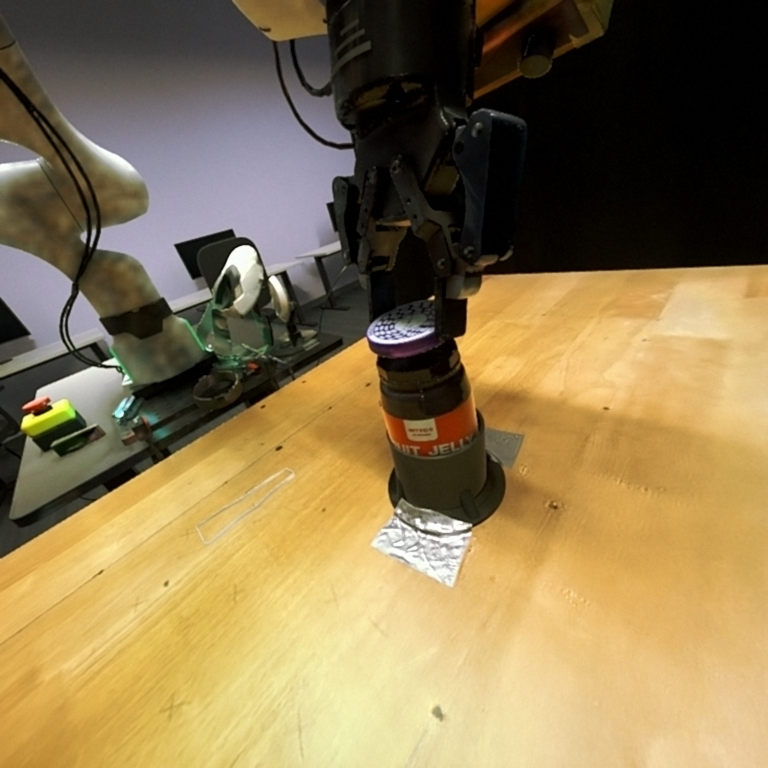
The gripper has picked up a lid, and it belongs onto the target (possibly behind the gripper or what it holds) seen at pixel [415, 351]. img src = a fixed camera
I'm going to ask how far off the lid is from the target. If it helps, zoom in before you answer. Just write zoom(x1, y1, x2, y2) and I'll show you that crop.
zoom(340, 260, 490, 410)
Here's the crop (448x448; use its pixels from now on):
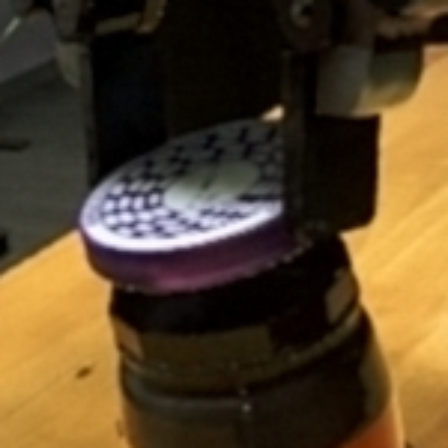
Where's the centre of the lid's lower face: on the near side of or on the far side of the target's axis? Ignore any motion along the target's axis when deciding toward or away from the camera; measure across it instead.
far side
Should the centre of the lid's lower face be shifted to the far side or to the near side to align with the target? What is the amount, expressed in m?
near side, 0.0031 m
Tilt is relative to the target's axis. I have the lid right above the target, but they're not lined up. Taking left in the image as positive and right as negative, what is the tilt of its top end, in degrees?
4°
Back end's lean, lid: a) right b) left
b
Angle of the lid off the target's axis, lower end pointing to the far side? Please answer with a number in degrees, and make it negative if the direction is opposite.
3
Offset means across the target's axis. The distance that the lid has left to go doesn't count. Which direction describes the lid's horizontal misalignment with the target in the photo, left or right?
Right
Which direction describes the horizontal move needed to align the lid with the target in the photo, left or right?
Left
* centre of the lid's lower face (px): (219, 213)
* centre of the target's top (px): (226, 274)
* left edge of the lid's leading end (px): (85, 253)
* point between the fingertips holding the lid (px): (220, 234)
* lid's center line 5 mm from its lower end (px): (213, 194)
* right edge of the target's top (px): (351, 246)
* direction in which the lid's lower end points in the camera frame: [0.31, 0.79, 0.52]
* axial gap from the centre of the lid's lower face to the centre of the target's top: 0.0145 m
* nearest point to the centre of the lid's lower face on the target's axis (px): (214, 219)
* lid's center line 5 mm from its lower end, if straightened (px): (215, 193)
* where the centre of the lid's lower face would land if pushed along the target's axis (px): (231, 268)
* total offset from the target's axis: 0.0034 m
